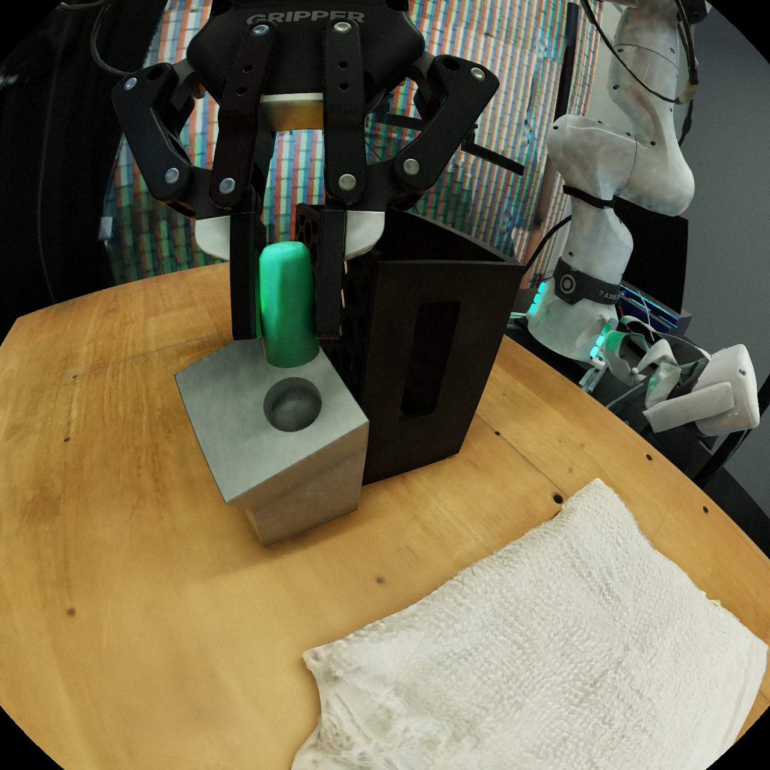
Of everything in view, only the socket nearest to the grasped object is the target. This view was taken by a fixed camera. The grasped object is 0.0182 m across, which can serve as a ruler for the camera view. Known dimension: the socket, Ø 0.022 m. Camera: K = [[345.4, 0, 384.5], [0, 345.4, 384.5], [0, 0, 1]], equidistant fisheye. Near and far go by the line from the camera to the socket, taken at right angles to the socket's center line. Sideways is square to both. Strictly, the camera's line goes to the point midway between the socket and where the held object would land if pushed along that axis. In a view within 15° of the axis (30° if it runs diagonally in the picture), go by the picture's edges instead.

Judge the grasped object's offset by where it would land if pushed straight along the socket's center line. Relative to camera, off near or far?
Far
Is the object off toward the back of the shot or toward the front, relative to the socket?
Toward the back
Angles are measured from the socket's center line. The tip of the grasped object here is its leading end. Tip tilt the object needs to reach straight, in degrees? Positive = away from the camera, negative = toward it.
+25°
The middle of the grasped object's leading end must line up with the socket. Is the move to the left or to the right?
left
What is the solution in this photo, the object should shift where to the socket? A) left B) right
A
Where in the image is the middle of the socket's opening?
(292, 403)
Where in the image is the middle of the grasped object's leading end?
(292, 351)
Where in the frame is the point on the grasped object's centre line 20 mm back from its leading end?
(283, 293)
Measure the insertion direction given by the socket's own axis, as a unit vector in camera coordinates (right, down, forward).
[-0.07, 0.42, 0.91]
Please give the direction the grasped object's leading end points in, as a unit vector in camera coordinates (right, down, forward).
[-0.02, 0.78, 0.63]
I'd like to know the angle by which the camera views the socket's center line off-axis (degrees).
24°
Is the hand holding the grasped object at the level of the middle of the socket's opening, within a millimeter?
no
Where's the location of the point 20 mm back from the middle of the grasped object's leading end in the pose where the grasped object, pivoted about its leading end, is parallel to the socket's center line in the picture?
(280, 314)
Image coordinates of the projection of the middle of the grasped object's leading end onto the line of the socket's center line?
(279, 376)
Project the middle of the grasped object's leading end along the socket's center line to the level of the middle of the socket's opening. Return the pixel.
(302, 382)
